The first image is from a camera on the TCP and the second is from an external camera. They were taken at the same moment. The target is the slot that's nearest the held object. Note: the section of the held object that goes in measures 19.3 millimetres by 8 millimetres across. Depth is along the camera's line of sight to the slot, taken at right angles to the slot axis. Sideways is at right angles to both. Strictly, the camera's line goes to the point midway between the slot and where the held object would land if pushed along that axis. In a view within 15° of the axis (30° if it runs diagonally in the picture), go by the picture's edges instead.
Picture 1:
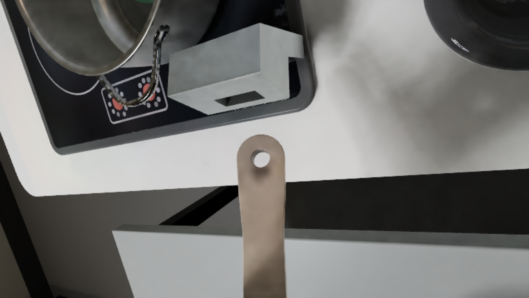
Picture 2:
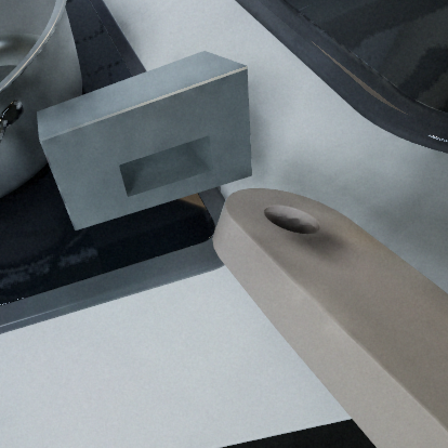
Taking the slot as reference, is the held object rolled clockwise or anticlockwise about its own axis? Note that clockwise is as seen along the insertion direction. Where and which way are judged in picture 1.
clockwise
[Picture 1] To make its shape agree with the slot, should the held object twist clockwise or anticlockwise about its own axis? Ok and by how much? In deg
anticlockwise, 21°
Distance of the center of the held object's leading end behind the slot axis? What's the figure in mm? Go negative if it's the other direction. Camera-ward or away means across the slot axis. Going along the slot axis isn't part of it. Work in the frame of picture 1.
-2.3
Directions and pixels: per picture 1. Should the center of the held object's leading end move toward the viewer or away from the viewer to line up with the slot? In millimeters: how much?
away, 2.3 mm
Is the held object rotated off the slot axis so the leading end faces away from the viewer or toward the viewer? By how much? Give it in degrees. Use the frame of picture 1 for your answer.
0°
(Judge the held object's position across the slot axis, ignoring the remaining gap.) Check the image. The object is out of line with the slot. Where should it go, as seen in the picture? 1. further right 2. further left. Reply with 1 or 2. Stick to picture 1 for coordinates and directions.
2
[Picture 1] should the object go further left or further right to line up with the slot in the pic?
further left
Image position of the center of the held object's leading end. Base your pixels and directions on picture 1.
(261, 136)
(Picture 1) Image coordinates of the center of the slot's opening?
(239, 99)
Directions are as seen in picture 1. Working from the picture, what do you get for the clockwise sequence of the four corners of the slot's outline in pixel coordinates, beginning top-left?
(213, 100), (254, 90), (265, 98), (226, 106)
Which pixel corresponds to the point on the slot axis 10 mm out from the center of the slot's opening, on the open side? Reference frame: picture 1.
(239, 121)
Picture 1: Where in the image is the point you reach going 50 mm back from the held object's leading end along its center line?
(264, 265)
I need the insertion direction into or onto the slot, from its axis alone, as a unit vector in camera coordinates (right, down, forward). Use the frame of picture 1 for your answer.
[-0.01, -0.98, 0.21]
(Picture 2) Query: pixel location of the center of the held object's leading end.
(248, 205)
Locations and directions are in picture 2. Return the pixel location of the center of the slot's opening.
(166, 167)
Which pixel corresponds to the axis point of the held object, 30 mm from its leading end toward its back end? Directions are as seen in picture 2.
(400, 353)
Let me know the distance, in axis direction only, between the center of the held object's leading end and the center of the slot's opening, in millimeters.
17.3 mm
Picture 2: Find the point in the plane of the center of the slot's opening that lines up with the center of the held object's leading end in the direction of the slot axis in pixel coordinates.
(206, 164)
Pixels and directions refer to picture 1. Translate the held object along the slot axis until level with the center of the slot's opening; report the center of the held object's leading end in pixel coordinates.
(260, 97)
